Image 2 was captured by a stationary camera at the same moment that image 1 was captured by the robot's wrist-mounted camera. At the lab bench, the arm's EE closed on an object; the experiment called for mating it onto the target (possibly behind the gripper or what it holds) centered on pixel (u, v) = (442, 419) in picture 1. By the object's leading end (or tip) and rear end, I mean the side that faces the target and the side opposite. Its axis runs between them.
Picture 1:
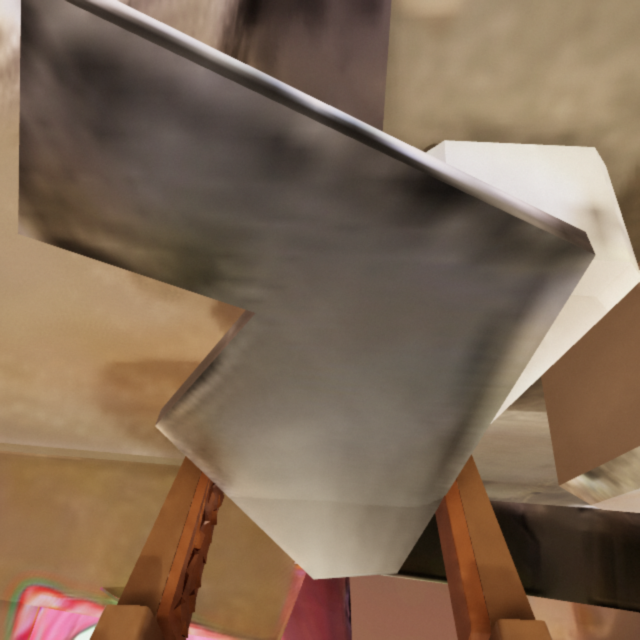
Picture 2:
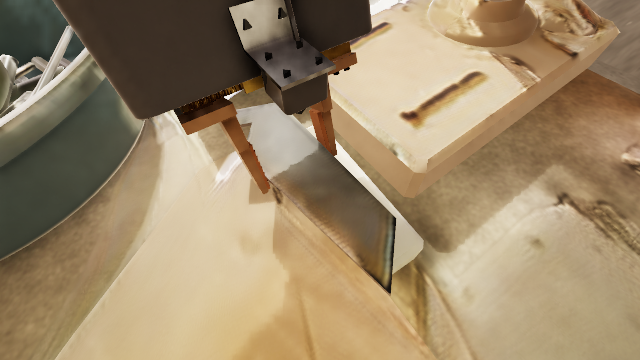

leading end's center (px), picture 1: (317, 494)
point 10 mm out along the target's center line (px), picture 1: (444, 455)
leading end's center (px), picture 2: (297, 170)
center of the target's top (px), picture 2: (348, 182)
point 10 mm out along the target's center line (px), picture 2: (348, 175)
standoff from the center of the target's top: 25.4 mm
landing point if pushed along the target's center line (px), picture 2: (302, 188)
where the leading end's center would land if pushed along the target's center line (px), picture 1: (327, 391)
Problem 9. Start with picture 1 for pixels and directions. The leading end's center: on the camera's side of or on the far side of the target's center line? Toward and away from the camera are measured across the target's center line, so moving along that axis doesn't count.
camera's side
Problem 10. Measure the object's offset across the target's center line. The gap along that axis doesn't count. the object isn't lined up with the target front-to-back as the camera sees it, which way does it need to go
back, away from the camera
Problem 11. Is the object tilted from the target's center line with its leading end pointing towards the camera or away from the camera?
away
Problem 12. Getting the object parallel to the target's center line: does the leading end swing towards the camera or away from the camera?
towards
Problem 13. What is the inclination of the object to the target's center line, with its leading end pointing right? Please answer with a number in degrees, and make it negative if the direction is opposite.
-1
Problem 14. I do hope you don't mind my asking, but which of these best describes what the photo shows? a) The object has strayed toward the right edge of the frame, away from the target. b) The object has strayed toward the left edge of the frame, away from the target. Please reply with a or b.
b
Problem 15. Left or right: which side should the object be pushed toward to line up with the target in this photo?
right
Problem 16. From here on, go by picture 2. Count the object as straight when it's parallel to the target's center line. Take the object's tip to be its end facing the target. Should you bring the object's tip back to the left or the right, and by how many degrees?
The left, 4°
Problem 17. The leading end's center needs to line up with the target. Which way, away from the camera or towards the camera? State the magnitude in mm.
2.7 mm away
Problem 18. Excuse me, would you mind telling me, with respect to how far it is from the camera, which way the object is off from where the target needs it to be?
Too near the camera
